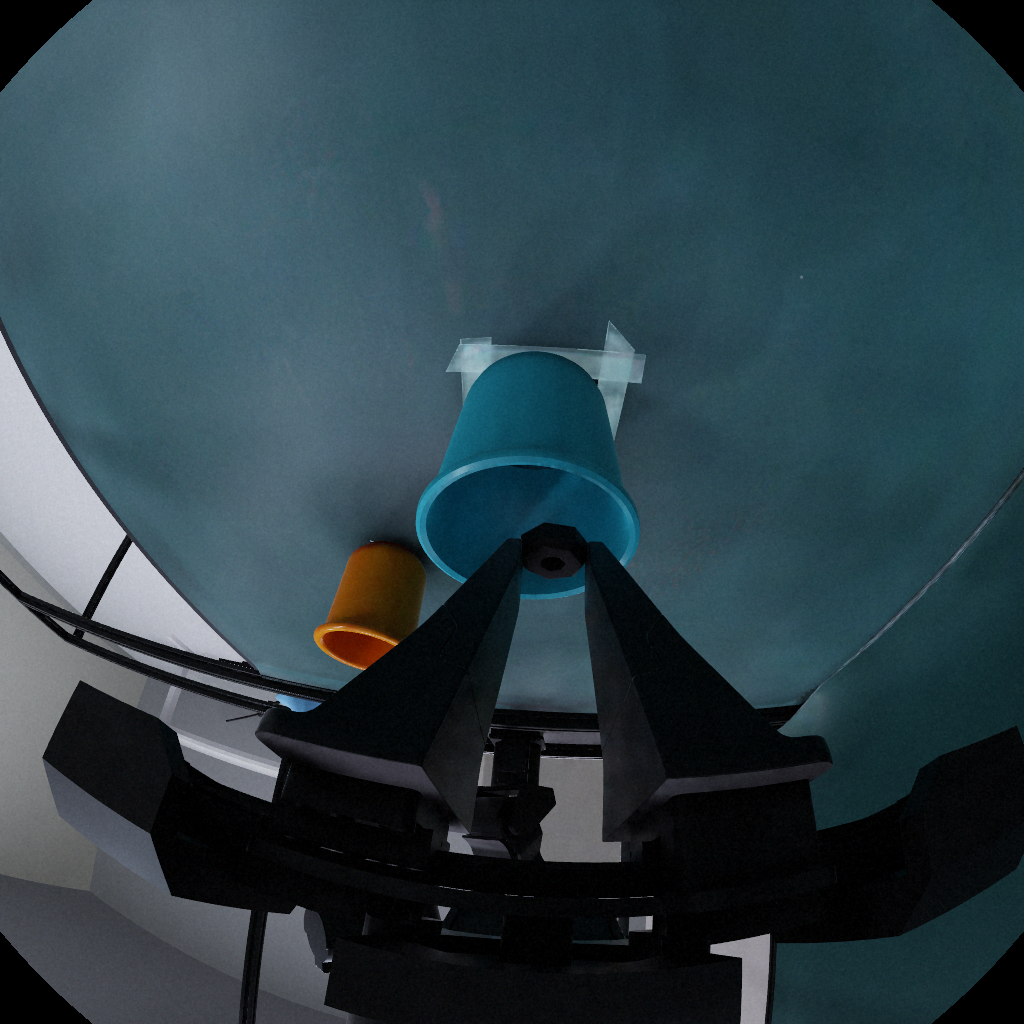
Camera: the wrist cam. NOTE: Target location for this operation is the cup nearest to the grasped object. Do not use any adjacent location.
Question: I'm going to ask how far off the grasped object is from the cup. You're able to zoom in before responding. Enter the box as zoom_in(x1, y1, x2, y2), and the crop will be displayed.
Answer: zoom_in(340, 250, 850, 760)
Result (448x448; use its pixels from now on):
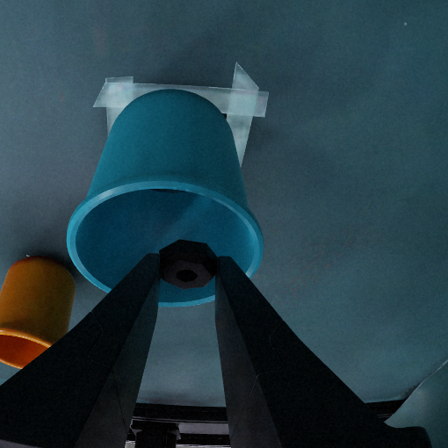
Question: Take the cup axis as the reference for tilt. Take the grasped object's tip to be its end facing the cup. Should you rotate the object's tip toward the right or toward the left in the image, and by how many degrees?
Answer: Toward the left, 2°
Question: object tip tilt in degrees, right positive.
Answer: 2
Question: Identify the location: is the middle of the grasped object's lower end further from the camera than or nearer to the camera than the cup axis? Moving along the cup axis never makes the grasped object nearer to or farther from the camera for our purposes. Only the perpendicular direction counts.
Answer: nearer
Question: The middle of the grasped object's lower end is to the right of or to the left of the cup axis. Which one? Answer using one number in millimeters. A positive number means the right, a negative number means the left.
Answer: 7.9
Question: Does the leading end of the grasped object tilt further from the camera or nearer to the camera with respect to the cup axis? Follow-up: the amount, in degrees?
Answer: 0°
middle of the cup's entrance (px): (164, 257)
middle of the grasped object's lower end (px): (188, 257)
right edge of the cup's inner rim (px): (254, 261)
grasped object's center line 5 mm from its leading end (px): (187, 270)
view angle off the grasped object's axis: 52°
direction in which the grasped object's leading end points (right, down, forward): [0.12, -0.75, 0.66]
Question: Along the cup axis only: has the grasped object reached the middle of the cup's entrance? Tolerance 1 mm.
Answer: no
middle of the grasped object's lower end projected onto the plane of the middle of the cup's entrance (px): (188, 236)
